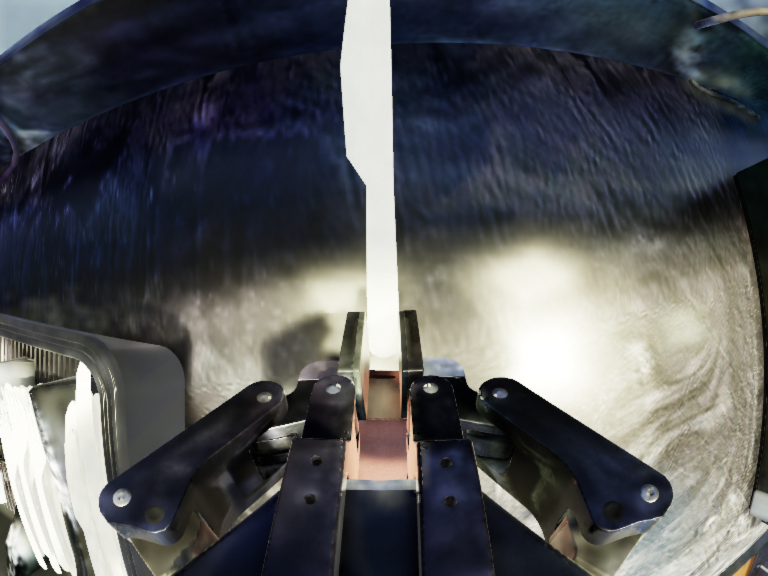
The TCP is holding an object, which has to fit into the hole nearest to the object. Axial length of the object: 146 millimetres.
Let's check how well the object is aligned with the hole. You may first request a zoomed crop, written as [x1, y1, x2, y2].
[330, 250, 500, 420]
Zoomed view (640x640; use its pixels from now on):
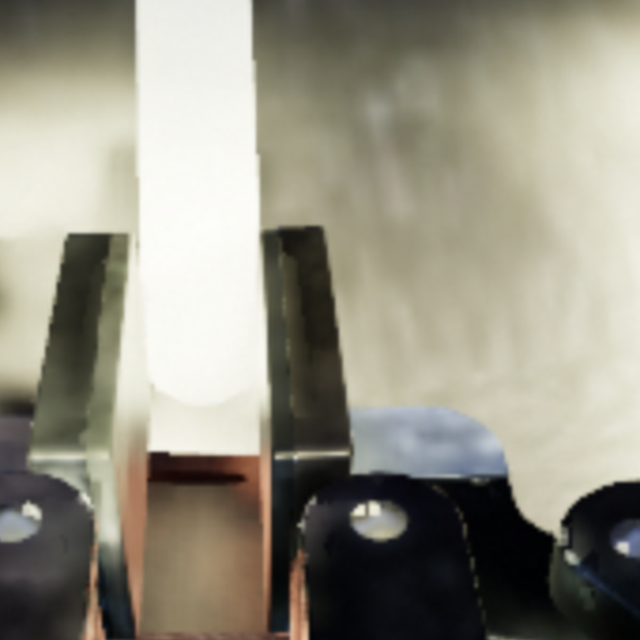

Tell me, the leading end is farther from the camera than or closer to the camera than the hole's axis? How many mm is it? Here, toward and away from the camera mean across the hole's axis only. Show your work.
Leading end at (206, 401), hole at (186, 477)
Gap along the axis ≈ 7.5 mm
Pushed straight in, it lands at (202, 455)
Its miss has a component of 23.9 px farther from the camera
Scale that way ≈ 5.78 px/mm
Offset = 23.9 / 5.78 = 4.1 mm
=> 4.1 mm farther

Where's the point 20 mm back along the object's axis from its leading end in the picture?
(197, 241)

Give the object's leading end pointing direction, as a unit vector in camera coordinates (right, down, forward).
[0.05, 0.90, 0.43]

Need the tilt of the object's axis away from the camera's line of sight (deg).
53

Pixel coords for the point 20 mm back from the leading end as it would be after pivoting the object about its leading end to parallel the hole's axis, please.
(217, 241)

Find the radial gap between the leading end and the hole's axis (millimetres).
4.4
